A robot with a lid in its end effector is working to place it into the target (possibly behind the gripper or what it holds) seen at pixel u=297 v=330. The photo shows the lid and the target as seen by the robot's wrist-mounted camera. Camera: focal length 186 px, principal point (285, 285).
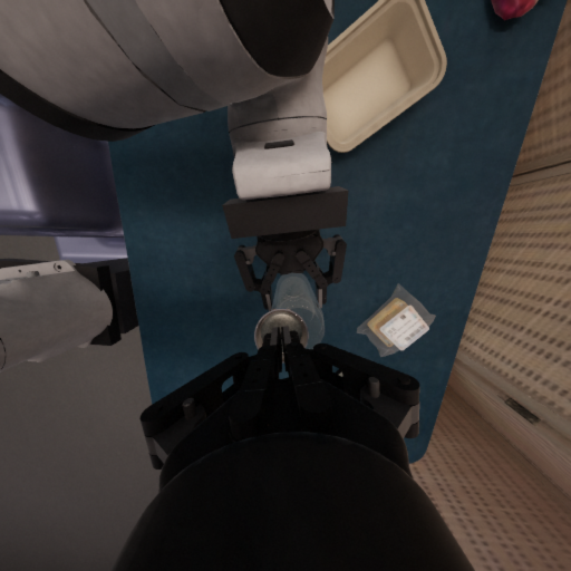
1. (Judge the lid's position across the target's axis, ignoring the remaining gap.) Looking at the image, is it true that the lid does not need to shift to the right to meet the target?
No
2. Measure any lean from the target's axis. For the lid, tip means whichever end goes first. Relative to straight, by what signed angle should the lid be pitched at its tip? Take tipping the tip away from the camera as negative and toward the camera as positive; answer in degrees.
+15°
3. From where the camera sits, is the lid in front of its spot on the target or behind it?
in front
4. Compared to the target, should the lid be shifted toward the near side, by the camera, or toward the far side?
Toward the far side, 7.2 mm.
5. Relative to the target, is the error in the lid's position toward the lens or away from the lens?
Toward the lens
